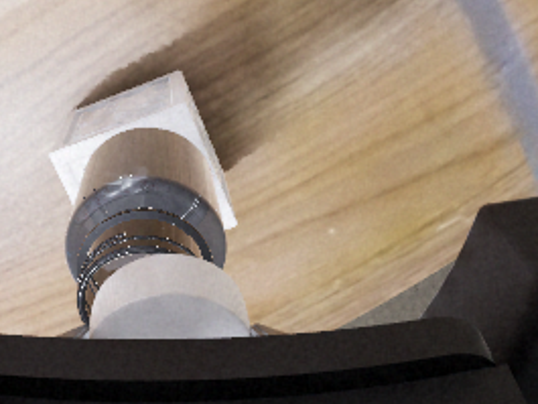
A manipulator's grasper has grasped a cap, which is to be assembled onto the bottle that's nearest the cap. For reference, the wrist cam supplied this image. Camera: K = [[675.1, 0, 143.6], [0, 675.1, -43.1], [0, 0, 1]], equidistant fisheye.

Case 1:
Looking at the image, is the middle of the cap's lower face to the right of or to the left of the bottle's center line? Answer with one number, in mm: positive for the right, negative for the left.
+6.2
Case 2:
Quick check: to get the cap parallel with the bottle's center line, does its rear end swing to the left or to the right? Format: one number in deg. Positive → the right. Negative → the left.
0
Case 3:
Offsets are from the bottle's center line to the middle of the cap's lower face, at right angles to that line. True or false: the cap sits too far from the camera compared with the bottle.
True
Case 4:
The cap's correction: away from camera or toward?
Toward the camera.
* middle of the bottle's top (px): [143, 304]
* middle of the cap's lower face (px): [168, 319]
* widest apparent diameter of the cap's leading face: 154 px
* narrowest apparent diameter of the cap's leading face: 123 px
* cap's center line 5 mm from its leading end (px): [169, 330]
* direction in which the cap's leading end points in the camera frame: [0.01, -0.04, 1.00]
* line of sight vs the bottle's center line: 33 degrees
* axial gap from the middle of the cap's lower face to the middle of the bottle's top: 4.2 mm
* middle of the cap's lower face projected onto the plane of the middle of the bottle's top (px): [168, 309]
